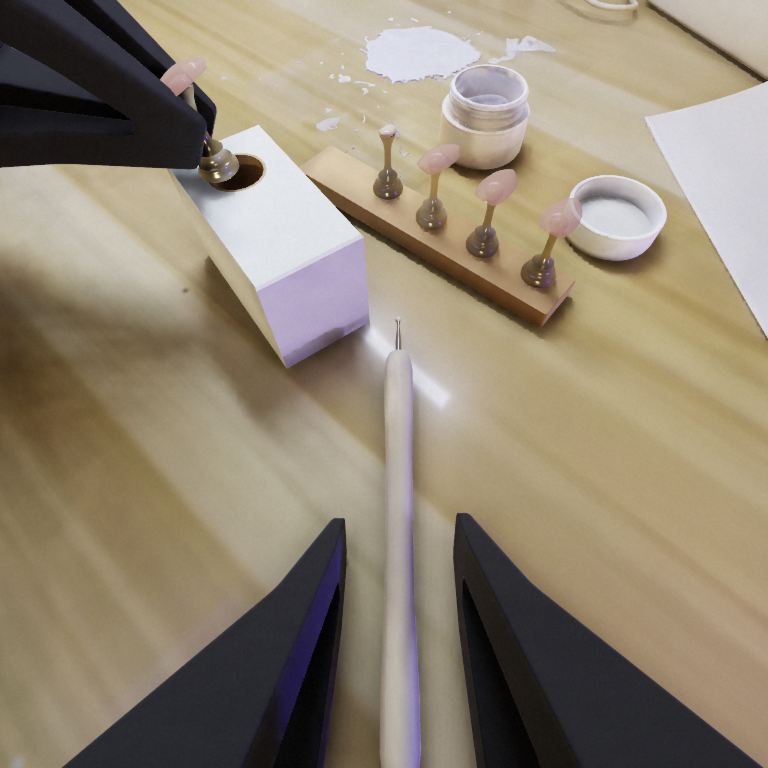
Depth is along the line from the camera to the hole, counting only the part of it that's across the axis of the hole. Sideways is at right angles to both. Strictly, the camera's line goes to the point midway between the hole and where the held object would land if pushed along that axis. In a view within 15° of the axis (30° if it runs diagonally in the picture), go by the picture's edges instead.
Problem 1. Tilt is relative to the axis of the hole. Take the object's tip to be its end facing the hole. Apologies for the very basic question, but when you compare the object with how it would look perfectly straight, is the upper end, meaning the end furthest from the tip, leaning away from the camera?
Yes
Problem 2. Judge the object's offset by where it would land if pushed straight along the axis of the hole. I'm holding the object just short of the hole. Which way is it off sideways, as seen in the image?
Left.
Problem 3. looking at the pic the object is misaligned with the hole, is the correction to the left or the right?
to the right
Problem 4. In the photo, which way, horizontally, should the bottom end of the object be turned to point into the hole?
Left
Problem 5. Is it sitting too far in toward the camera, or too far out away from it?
Too far in toward the camera
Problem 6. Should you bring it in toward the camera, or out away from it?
Out away from it
